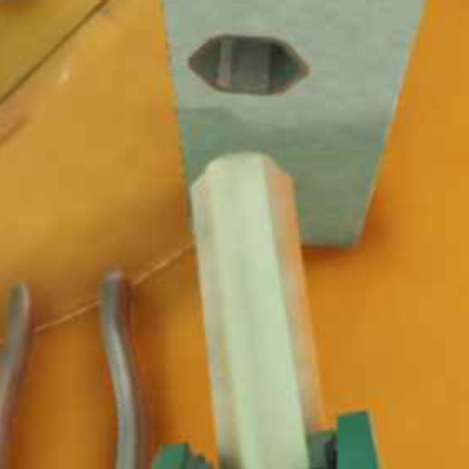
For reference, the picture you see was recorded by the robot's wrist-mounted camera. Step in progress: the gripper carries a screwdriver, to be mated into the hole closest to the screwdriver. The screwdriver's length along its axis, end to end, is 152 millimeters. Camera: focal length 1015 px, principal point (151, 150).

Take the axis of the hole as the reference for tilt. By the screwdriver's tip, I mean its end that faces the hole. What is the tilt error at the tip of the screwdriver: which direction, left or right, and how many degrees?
Left, 10°

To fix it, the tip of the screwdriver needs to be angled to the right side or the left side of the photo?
It needs to be angled to the right side.

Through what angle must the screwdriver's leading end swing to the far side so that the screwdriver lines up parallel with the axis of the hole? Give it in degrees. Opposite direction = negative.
-12

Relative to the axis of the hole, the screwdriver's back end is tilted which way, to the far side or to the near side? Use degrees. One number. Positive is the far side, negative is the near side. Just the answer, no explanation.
-12

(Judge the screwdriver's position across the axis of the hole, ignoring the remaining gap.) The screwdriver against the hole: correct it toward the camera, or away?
away
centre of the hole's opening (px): (248, 66)
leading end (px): (238, 169)
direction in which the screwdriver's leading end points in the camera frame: [-0.06, -0.79, 0.61]
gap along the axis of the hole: 20.0 mm
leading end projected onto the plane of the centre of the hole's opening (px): (248, 61)
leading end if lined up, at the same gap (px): (238, 174)
